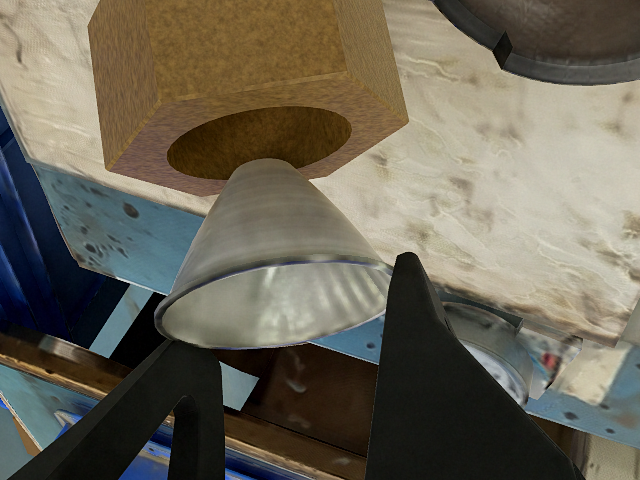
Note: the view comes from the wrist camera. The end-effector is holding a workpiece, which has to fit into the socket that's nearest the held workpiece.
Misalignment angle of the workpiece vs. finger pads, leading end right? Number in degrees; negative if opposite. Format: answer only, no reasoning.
1
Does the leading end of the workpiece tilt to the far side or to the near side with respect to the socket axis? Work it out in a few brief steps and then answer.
If it were straight, the workpiece would be seen about 71° from end-on
It's seen about 60° from end-on
Its rear end leans 71 - 60 = 11° to the near side, so its leading end points to the far side
Answer: far side
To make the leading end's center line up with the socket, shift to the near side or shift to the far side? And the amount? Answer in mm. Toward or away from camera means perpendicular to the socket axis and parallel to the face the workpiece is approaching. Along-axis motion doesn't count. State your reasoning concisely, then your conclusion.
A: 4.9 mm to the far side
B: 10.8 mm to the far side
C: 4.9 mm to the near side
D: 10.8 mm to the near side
Leading end at (263, 175), socket at (260, 147)
Gap along the axis ≈ 2.3 mm
Pushed straight in, it lands at (261, 165)
Its miss has a component of 18.0 px to the far side
Scale that way ≈ 1.66 px/mm
Offset = 18.0 / 1.66 = 10.8 mm
Answer: D
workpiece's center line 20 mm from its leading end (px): (275, 260)
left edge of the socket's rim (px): (168, 162)
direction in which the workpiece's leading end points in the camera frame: [-0.16, -0.90, 0.41]
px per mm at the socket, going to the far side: 1.8
